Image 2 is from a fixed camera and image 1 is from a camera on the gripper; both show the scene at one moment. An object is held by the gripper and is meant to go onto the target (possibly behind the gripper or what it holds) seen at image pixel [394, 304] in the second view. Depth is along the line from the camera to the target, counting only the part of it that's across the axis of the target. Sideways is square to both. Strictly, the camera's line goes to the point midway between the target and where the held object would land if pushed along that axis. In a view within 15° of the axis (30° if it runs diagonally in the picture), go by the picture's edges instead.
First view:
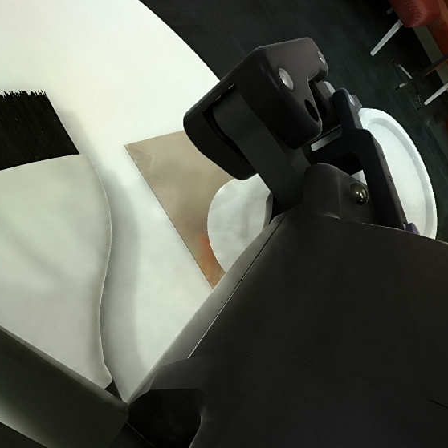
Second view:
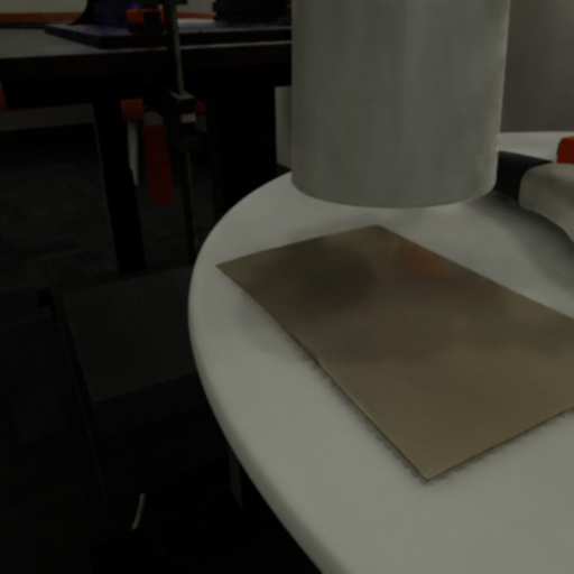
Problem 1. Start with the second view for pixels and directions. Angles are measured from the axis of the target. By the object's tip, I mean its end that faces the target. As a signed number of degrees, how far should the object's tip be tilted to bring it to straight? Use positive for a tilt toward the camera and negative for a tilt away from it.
-3°
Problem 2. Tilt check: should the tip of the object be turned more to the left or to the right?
left
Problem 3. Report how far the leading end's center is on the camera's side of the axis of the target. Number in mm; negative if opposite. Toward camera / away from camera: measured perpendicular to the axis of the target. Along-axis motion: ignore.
-37.2
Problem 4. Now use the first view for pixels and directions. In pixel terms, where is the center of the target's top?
[227, 206]
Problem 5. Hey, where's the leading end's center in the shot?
[257, 231]
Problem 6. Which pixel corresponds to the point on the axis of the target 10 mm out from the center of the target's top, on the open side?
[232, 202]
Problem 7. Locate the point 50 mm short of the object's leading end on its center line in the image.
[301, 215]
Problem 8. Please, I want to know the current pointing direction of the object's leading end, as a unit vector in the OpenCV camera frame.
[-0.63, 0.26, 0.73]
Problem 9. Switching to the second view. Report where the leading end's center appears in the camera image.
[389, 181]
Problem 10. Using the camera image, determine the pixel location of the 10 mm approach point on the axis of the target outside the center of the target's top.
[396, 283]
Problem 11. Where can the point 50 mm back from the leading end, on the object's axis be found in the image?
[394, 65]
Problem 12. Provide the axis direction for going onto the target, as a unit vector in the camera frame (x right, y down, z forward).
[0.01, 0.89, 0.46]
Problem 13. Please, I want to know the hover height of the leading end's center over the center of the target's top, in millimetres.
43.8 mm
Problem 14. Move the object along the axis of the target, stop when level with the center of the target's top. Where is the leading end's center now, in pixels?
[383, 267]
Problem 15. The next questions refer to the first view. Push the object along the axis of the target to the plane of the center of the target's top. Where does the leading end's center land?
[230, 244]
